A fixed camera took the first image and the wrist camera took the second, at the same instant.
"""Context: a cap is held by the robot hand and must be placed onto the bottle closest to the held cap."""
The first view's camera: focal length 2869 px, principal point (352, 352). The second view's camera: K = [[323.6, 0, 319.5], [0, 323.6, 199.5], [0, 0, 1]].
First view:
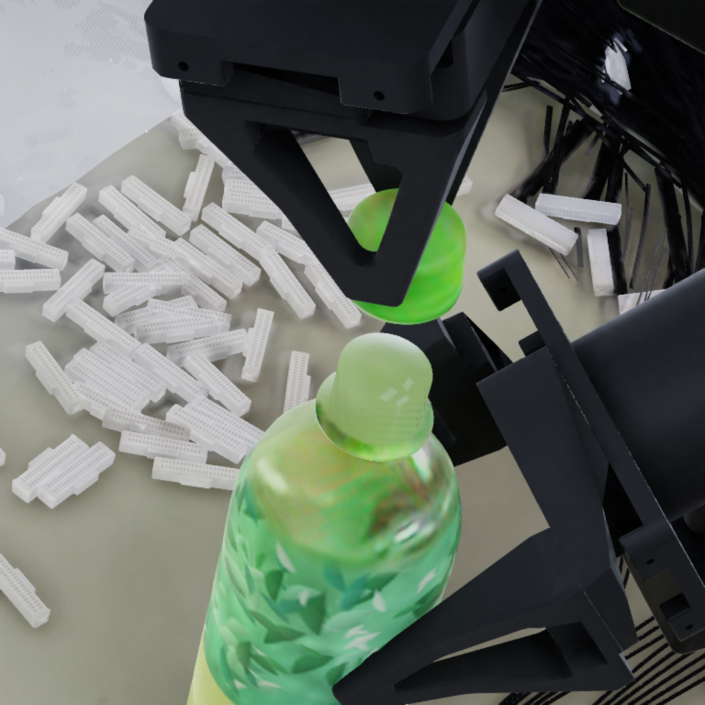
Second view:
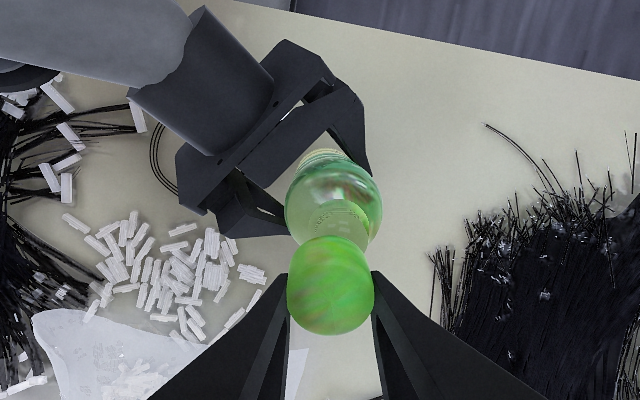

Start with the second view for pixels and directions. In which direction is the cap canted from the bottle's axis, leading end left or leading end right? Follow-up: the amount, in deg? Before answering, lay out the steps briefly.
Leading end at (328, 270)
10 mm back along its center line: (329, 285)
If it were straight, that would be at (329, 282)
The difference has a component of 0.6 px left
At about 2.86 px/mm, that's 0.6 / 2.86 = 0.2 mm
Its rear end leans asin(0.2 / 10) = 1° that way, so its leading end points right
So: right, 1 deg
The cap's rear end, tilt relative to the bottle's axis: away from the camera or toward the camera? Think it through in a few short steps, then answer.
If it were straight, the cap would be seen about 24° from end-on
It's seen about 30° from end-on
Its rear end leans 30 - 24 = 6° away from the camera, so its leading end points toward the camera
So: away
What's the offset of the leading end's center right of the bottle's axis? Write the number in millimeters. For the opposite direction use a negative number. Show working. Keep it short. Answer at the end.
Leading end at (328, 270), bottle at (341, 240)
Gap along the axis ≈ 24.4 mm
Pushed straight on, it lands at (326, 248)
Its miss has a component of 15.8 px left
Scale that way ≈ 2.21 px/mm
Offset = 15.8 / 2.21 = 7.1 mm
So: -7.1
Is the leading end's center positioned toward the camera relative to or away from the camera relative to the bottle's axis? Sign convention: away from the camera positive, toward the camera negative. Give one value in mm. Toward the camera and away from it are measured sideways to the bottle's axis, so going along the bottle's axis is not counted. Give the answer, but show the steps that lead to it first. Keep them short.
The second view: leading end at (328, 270), bottle at (341, 240)
The first view: leading end at (401, 282), bottle at (386, 368)
Let g be the gap along the axis, d the offset away from the second view's camera, and s the offset to the right in the second view
s ≈ -7.1 mm
In the second view it looks 9.7 mm out along the axis: 0.33 g + 0.94 d + 0.07 s = 9.7
In the first view it looks 21.7 mm out along the axis: 0.67 g + 0.01 d - 0.74 s = 21.7
Solving: g = 24.5 mm, d = 2.2 mm
So: 2.2
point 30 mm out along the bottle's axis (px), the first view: (409, 289)
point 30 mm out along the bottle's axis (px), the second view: (347, 267)
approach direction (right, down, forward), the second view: [-0.01, -0.20, 0.98]
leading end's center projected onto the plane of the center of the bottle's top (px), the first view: (382, 346)
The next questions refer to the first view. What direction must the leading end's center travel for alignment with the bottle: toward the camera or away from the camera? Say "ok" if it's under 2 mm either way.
toward
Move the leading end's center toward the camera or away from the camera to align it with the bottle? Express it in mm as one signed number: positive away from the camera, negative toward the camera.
-7.2
